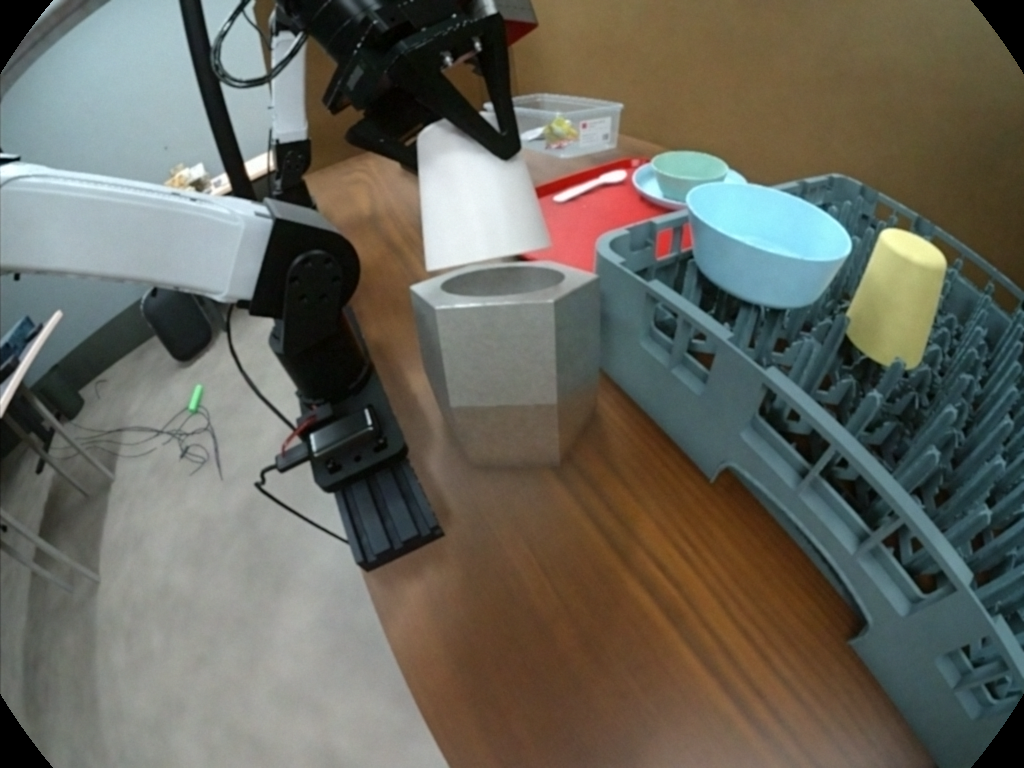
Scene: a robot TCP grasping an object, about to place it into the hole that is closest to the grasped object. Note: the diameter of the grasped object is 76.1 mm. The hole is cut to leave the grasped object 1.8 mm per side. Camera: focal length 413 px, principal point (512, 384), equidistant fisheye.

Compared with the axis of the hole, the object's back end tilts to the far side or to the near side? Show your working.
If it were straight, the object would be seen about 80° from end-on
It's seen about 89° from end-on
Its back end leans 89 - 80 = 9° to the far side, so its leading end points to the near side
=> far side

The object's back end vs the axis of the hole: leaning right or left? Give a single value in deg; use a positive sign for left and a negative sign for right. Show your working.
Leading end at (489, 258)
50 mm back along its center line: (473, 178)
If it were straight, that would be at (482, 176)
The difference has a component of 8.9 px left
At about 1.72 px/mm, that's 8.9 / 1.72 = 5.2 mm
Its back end leans asin(5.2 / 50) = 6° that way, so its leading end points right
=> +6

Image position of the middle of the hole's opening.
(502, 279)

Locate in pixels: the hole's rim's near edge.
(504, 295)

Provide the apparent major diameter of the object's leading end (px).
127 px

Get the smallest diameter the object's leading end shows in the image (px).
3 px

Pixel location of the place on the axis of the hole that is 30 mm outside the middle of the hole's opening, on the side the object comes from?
(498, 232)

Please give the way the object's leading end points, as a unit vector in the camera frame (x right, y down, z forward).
[0.18, 0.93, 0.32]

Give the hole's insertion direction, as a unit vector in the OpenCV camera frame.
[0.07, 0.88, 0.47]

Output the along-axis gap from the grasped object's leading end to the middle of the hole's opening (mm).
16.0 mm

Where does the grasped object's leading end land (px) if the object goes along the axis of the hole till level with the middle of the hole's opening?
(491, 284)
